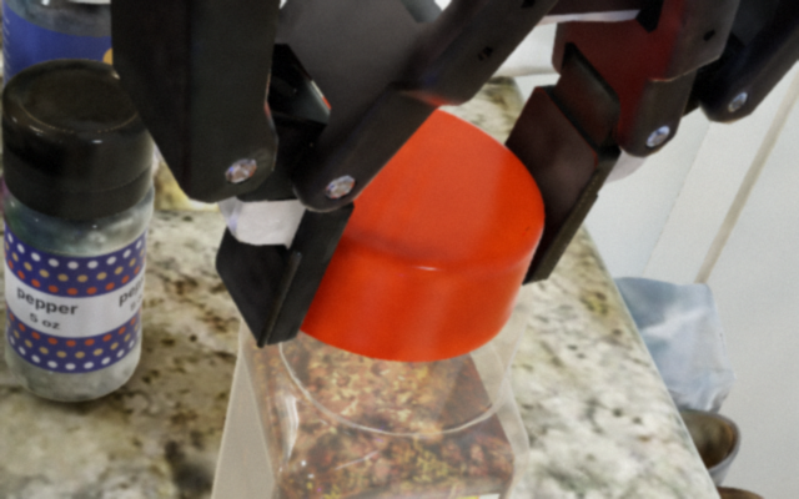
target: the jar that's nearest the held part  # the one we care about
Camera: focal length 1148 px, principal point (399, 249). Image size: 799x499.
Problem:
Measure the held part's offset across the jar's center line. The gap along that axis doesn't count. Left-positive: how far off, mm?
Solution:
8.2 mm
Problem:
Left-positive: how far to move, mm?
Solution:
-8.2 mm
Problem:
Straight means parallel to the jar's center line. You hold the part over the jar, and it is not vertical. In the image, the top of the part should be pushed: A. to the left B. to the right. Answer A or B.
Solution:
A
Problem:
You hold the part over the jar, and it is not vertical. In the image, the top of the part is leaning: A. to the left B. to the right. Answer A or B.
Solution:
B
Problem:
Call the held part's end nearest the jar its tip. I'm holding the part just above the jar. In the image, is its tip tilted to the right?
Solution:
No
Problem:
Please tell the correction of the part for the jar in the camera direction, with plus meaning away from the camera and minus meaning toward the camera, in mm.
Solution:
+9.0 mm
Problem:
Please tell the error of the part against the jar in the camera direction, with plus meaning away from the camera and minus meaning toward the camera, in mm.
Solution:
-9.0 mm
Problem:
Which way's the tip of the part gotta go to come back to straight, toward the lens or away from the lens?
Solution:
Away
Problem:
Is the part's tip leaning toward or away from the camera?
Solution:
It's leaning toward the camera.
